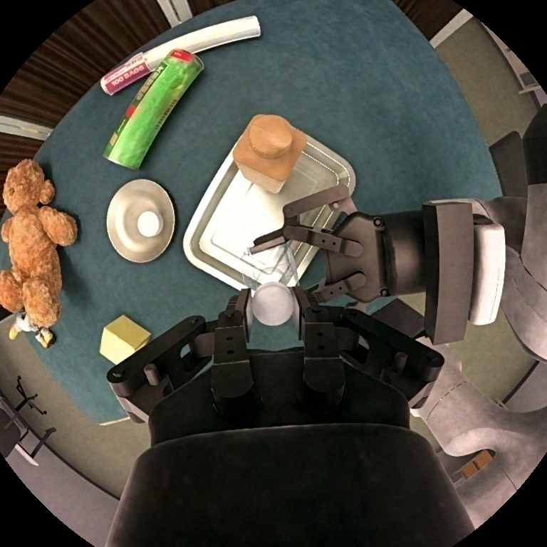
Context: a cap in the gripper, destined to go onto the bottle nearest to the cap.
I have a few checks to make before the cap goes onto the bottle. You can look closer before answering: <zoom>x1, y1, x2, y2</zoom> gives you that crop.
<zoom>240, 230, 340, 330</zoom>
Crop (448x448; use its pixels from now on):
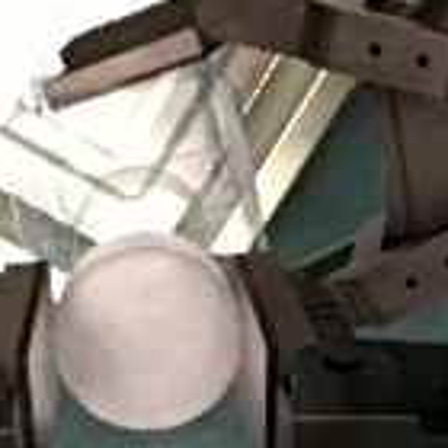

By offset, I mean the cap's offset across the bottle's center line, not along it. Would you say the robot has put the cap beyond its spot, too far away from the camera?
Yes

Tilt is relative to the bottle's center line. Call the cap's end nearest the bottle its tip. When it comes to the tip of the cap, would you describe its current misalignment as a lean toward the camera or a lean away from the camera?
Away

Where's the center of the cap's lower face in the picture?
(145, 317)

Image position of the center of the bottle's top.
(139, 225)

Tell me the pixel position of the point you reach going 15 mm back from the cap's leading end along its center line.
(148, 341)

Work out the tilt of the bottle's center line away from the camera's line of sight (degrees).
17°

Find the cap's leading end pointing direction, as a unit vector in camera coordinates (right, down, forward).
[-0.03, -0.12, 0.99]

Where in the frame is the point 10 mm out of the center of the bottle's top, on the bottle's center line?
(141, 241)

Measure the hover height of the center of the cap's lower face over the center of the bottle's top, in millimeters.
26 mm

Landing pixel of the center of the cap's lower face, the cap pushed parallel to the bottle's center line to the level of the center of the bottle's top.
(141, 266)
